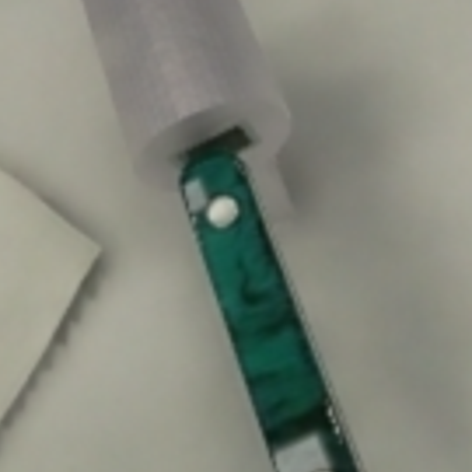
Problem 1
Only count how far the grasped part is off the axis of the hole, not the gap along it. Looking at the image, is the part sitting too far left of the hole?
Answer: Yes
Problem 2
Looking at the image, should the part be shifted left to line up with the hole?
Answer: No
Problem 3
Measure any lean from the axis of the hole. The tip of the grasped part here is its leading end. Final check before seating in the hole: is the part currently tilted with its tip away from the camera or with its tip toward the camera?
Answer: It is tilted with its tip 5° toward the camera.
